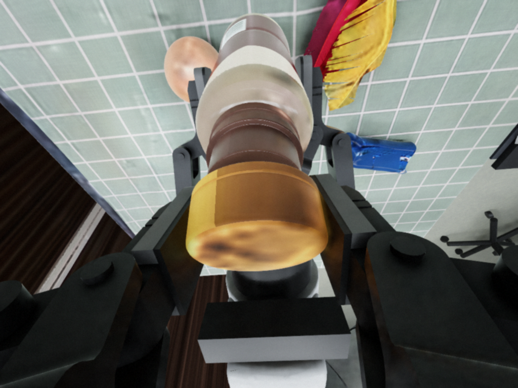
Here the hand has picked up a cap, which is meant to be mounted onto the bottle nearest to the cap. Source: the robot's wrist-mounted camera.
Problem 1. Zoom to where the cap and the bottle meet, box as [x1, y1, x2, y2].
[150, 80, 350, 280]
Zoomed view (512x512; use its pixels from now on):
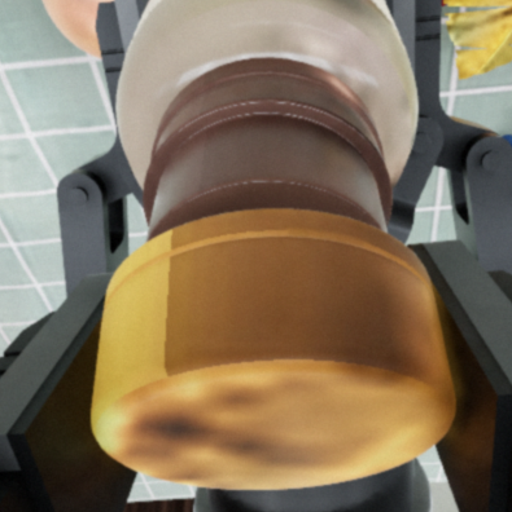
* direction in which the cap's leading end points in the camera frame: [-0.05, -0.82, 0.56]
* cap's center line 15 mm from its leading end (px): x=275, y=431
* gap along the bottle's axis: 7.8 mm
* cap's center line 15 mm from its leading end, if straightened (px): x=272, y=421
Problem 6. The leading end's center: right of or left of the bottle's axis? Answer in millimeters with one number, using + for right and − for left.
0.2
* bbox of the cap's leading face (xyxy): [105, 206, 431, 383]
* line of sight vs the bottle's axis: 45.5 degrees
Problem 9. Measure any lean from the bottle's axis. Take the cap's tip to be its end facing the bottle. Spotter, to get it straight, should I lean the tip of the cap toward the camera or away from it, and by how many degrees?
Away from the camera, 9.2°
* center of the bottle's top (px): x=268, y=283
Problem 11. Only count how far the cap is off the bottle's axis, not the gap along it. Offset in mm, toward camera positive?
2.2 mm
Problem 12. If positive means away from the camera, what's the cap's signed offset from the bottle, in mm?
-2.2 mm
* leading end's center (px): x=270, y=316
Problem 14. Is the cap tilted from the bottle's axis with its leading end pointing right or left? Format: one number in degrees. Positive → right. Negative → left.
-1.3
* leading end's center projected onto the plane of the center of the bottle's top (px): x=269, y=272
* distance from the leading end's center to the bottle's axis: 2.2 mm
